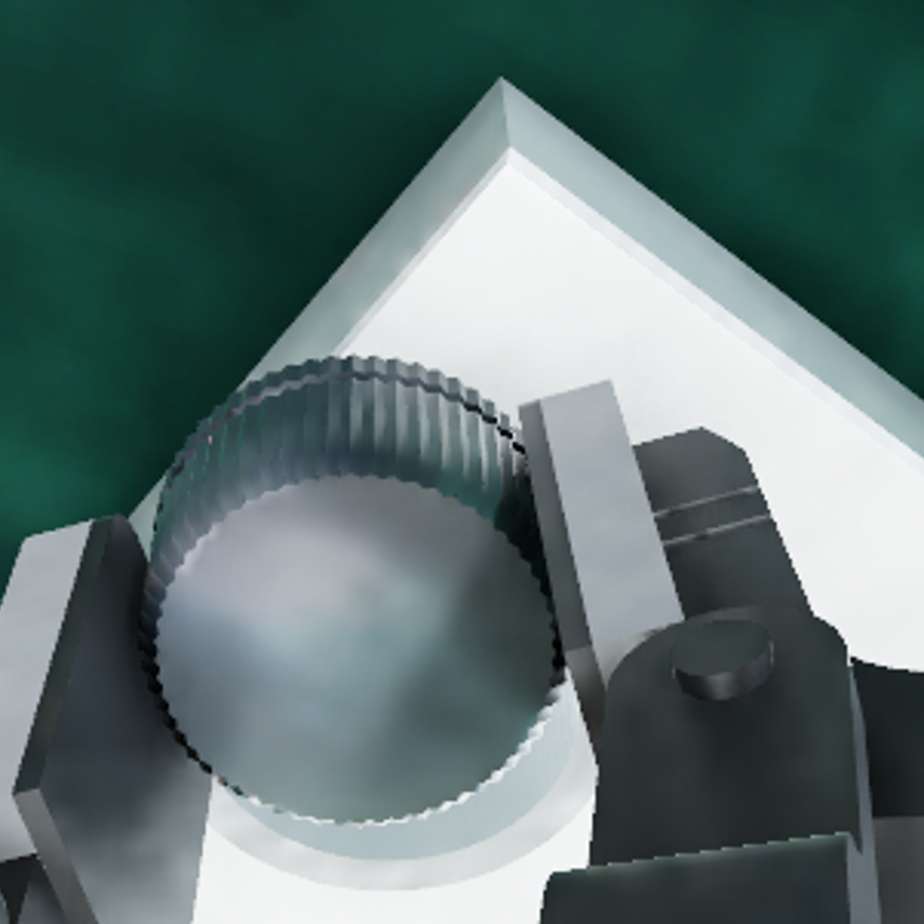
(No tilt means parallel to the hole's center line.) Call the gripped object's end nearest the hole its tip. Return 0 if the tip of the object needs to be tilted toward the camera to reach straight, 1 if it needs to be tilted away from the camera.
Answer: 0
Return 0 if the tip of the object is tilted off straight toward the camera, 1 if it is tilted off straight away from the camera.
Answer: 1
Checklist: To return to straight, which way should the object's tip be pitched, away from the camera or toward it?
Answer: The tip should be pitched 7° toward the camera.
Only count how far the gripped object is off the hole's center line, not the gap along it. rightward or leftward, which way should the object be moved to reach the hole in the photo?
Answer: rightward
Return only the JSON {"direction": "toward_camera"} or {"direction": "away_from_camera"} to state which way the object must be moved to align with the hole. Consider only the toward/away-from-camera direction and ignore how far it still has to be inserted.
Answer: {"direction": "away_from_camera"}
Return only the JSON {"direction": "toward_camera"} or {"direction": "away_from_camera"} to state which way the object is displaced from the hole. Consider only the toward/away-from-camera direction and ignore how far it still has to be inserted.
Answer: {"direction": "toward_camera"}
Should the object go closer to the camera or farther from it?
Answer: Farther
